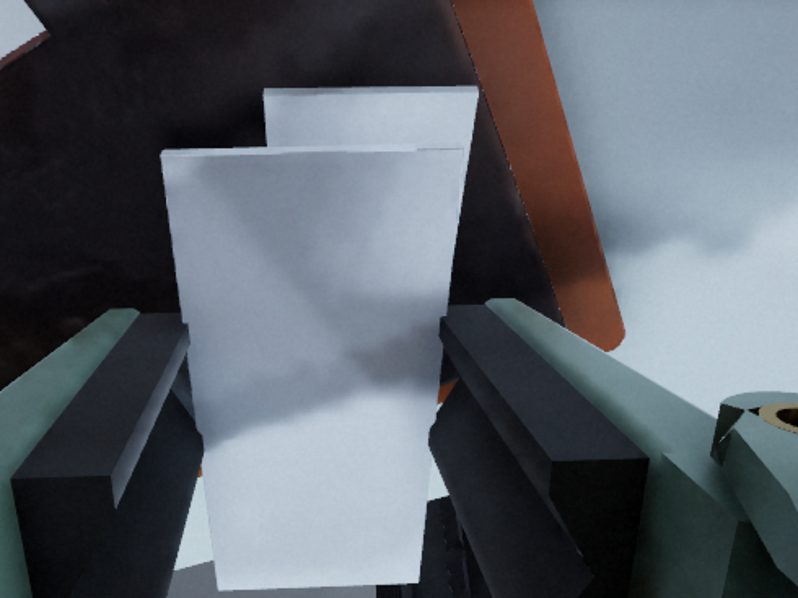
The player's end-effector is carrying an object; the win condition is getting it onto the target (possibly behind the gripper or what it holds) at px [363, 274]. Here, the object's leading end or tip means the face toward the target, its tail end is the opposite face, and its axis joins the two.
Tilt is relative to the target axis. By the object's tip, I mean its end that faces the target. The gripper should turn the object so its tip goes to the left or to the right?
So the tip goes to the right.
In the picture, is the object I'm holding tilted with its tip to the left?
Yes
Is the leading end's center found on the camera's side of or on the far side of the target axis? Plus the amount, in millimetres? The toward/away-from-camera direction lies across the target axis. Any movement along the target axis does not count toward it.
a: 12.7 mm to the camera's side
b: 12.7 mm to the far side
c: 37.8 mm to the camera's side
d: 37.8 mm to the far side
a
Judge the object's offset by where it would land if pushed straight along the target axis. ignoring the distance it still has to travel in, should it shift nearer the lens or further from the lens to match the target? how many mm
further from the lens, 12.7 mm
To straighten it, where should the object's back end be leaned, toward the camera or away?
It should be leaned away from the camera.
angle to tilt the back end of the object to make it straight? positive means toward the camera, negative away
-14°
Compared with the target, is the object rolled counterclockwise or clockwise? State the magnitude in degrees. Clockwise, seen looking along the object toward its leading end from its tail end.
Clockwise, 1°
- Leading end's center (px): (315, 405)
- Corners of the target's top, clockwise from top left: (260, 93), (481, 90), (432, 397), (284, 397)
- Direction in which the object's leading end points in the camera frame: [-0.04, -0.57, 0.82]
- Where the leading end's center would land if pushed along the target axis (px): (319, 222)
